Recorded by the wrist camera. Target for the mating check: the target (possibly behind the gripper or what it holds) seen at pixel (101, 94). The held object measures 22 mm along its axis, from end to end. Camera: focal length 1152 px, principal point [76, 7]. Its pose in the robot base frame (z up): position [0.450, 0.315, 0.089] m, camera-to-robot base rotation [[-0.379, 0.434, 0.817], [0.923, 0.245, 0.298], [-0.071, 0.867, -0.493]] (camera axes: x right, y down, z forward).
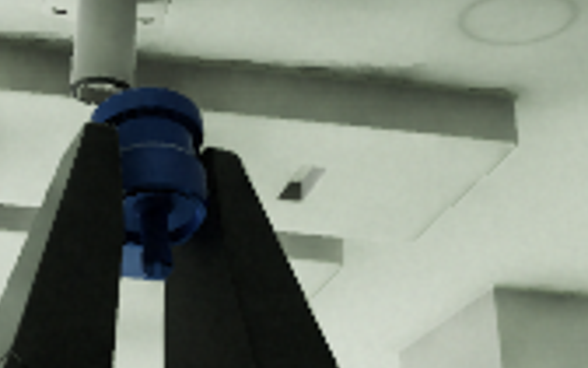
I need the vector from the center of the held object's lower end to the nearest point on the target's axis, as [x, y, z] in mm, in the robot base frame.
[2.4, -5.4, 0.0]
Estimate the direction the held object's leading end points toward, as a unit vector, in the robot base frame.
[0.29, 0.02, -0.96]
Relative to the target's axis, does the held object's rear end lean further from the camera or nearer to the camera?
nearer
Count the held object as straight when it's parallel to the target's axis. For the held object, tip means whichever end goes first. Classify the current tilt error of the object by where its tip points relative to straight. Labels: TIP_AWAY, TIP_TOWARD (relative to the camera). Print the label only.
TIP_AWAY
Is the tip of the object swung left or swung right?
It's swung left.
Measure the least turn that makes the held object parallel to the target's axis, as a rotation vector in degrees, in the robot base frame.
[-1, 17, 0]
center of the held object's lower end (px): [145, 121]
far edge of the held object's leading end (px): [144, 157]
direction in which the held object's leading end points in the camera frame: [-0.02, -0.70, 0.71]
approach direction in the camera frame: [0.07, -0.87, 0.49]
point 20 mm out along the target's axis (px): [91, 241]
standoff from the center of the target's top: 3.5 mm
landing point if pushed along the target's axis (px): [146, 97]
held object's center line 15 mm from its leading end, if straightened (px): [140, 233]
